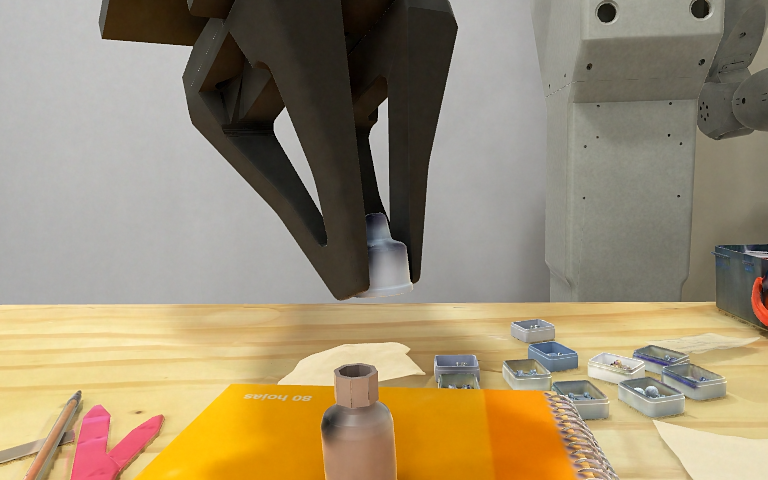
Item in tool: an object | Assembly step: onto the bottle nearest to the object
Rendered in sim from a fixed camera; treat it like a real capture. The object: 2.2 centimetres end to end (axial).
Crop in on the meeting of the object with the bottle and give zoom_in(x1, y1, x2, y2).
zoom_in(280, 170, 520, 410)
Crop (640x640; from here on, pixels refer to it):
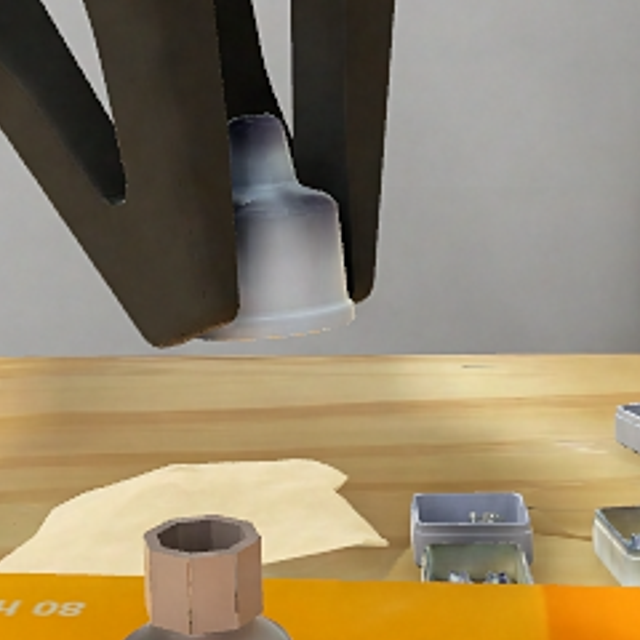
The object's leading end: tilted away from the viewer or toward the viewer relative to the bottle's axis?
Toward
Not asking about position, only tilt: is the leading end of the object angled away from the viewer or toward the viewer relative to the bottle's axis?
Toward
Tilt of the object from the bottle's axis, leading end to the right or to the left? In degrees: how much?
Right, 4.6°
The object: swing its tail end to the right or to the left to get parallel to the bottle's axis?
Right
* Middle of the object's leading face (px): (274, 328)
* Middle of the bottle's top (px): (201, 535)
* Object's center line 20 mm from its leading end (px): (252, 136)
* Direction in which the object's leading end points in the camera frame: [0.11, 0.99, 0.03]
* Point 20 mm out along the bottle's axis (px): (195, 353)
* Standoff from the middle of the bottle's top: 23.0 mm
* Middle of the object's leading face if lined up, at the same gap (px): (194, 325)
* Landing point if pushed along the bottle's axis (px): (279, 541)
